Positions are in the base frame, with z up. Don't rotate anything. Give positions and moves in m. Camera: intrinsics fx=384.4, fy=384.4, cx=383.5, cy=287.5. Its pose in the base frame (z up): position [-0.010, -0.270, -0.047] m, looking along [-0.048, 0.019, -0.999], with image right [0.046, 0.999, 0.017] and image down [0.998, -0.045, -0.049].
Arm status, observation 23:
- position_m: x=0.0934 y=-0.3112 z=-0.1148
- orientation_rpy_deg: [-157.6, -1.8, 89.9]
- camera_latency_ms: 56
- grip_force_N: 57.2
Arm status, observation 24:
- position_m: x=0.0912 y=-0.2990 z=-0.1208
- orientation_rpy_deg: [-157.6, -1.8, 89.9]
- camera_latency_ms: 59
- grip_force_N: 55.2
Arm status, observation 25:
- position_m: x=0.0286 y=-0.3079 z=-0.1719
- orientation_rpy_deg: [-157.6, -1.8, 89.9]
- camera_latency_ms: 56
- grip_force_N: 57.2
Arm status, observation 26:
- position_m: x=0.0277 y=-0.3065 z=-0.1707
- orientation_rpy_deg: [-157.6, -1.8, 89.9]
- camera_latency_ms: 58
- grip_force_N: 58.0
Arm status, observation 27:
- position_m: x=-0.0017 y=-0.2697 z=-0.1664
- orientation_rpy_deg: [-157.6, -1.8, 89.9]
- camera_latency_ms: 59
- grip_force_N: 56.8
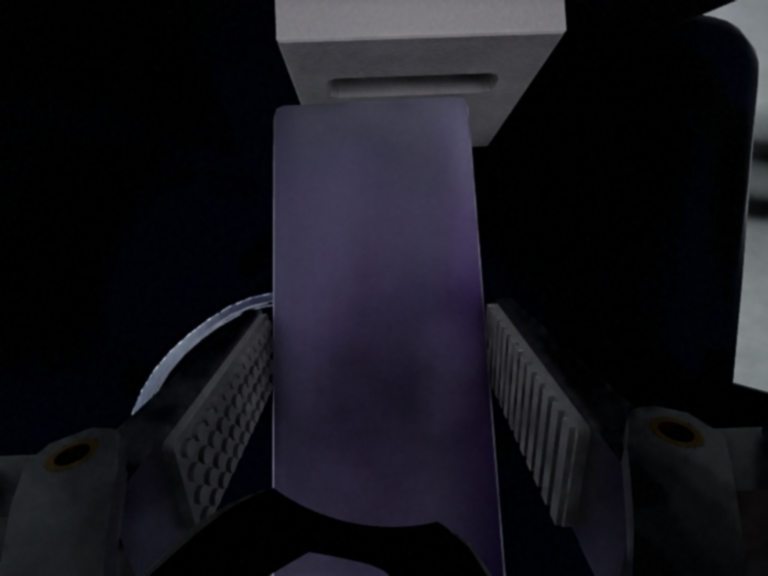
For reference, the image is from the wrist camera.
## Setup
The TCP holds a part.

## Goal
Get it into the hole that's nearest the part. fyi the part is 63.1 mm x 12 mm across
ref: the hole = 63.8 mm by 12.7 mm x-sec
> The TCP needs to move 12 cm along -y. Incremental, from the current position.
x=0.0000 y=-0.1200 z=0.0000

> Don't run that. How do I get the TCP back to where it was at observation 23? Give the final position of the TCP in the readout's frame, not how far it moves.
x=0.0934 y=-0.3112 z=-0.1148
